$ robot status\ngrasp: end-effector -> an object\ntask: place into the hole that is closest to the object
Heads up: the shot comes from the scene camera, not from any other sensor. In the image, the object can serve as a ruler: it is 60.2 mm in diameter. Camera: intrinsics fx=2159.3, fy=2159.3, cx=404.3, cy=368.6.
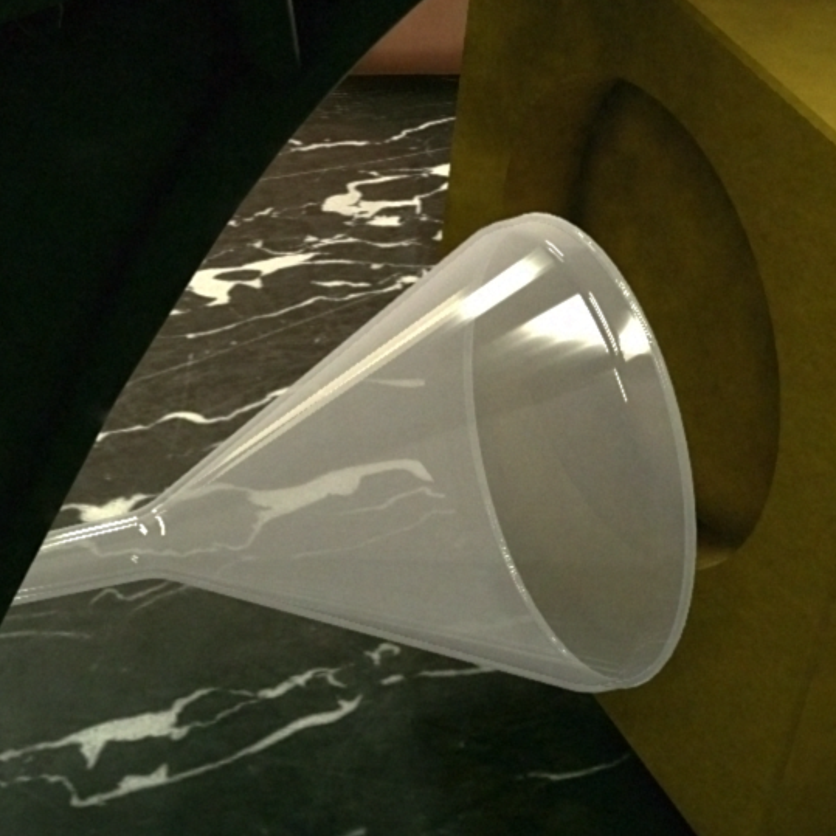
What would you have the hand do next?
Swing the object's back end 3 deg toward the bottom of the picture and 2 deg toward the viewer, pivoting on its leading end. Move the object 1.31 cm toward the top of the picture and 1.31 cm toward the viewer. Then slide it straight in.
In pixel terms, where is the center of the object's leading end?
[572, 450]
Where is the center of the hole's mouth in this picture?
[627, 324]
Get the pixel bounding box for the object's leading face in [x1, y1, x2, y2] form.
[469, 212, 697, 686]
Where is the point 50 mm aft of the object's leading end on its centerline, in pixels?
[193, 533]
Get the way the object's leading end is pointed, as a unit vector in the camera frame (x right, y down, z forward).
[0.91, -0.18, 0.36]
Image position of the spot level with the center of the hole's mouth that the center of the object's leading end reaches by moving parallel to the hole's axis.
[606, 440]
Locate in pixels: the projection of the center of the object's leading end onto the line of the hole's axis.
[592, 333]
